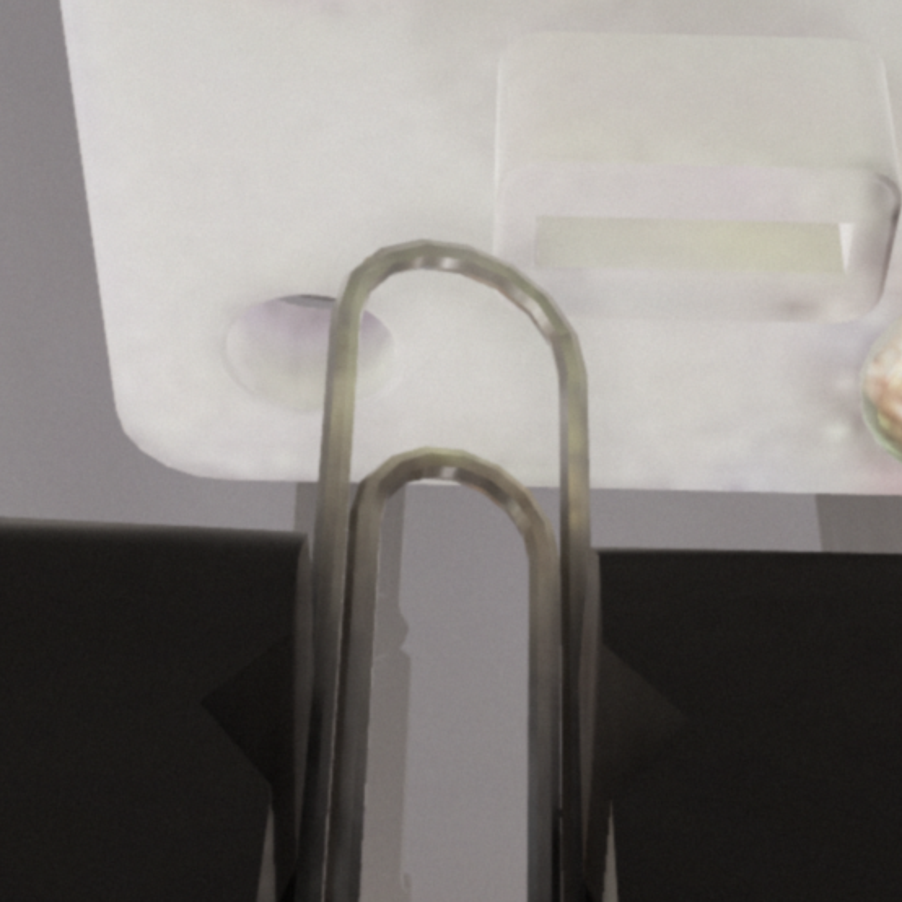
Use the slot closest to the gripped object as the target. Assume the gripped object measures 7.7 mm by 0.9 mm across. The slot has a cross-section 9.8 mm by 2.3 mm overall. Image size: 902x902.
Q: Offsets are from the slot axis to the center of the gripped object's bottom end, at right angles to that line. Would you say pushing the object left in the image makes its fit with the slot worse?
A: Yes
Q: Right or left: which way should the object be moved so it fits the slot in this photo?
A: right
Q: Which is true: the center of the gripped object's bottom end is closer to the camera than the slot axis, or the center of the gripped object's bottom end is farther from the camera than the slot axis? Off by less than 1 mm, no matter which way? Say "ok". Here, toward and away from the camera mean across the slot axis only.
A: Closer
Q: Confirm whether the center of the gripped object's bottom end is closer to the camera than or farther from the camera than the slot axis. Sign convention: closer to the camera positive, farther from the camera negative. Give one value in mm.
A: 4.0
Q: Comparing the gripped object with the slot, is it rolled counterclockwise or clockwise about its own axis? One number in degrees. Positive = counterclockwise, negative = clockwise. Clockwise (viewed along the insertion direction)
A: -20.8
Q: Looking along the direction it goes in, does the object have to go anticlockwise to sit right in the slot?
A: Yes
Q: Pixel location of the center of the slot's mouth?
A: (694,248)
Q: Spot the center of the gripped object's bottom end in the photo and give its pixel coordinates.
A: (464,248)
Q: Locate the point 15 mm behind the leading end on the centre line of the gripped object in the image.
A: (451,683)
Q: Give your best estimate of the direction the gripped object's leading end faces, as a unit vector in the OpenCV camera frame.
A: [0.01, -0.74, 0.67]
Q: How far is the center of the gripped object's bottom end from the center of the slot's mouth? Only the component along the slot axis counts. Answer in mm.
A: 3.7 mm
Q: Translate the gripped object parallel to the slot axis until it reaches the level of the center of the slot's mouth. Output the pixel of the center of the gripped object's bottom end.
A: (466,159)
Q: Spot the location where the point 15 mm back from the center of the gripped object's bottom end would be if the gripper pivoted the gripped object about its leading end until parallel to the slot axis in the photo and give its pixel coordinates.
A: (452,681)
